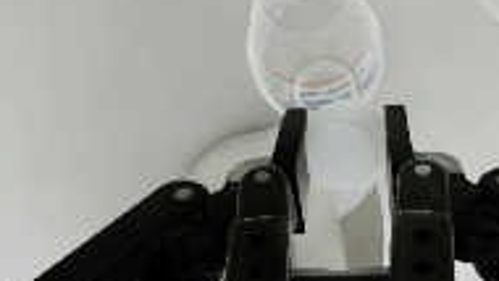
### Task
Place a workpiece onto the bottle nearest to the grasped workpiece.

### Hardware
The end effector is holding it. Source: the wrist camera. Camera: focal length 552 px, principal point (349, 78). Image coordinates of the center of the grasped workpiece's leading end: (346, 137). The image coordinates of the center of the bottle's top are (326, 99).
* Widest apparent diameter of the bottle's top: 60 px
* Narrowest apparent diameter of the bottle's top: 54 px
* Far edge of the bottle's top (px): (333, 125)
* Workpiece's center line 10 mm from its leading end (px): (346, 153)
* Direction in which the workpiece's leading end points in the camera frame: [0.00, -0.42, 0.91]
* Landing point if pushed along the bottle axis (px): (337, 103)

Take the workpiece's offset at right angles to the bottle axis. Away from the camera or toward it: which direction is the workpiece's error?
Away from the camera.

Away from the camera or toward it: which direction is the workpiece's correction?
Toward the camera.
